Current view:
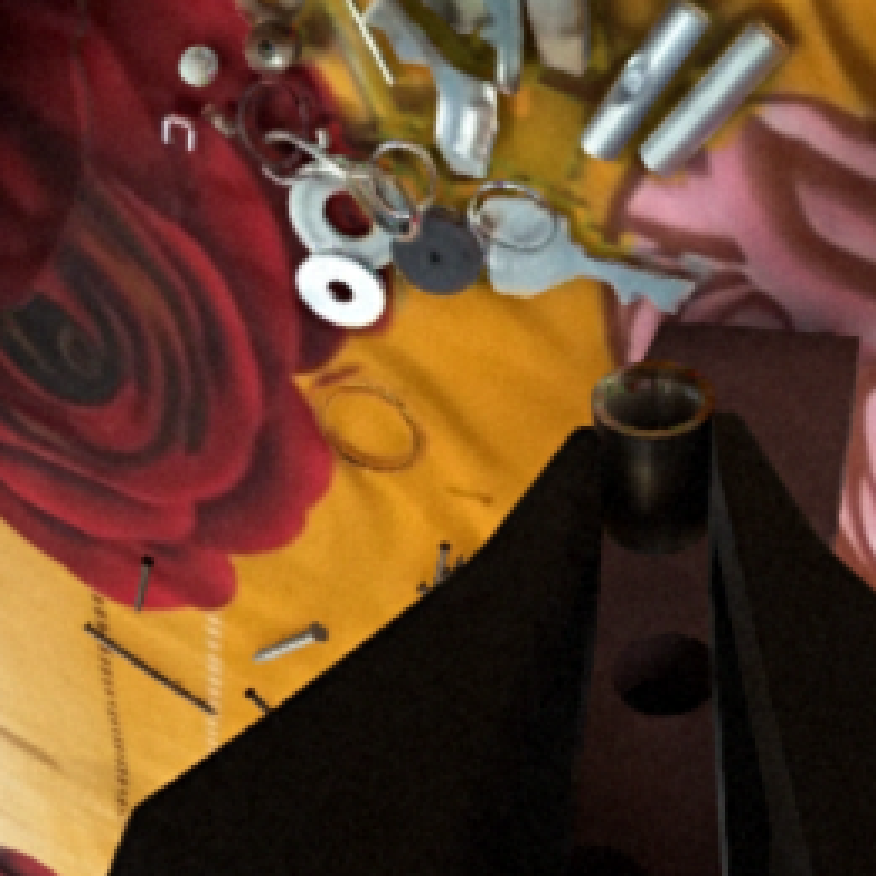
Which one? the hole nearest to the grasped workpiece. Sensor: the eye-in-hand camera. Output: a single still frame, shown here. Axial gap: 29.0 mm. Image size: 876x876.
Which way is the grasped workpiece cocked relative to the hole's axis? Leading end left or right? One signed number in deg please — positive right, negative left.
-1
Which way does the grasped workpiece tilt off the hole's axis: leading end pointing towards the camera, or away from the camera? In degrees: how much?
2° away
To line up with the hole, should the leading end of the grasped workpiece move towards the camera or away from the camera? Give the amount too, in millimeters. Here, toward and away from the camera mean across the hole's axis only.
5 mm towards
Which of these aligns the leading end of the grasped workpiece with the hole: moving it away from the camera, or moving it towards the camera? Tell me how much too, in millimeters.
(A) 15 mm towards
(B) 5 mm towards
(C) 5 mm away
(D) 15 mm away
B
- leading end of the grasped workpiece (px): (656, 514)
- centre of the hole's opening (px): (665, 672)
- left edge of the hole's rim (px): (610, 675)
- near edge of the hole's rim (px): (668, 716)
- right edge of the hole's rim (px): (720, 669)
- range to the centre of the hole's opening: 14.6 cm
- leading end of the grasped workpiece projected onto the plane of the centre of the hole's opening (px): (665, 647)
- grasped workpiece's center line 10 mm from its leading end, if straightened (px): (653, 457)
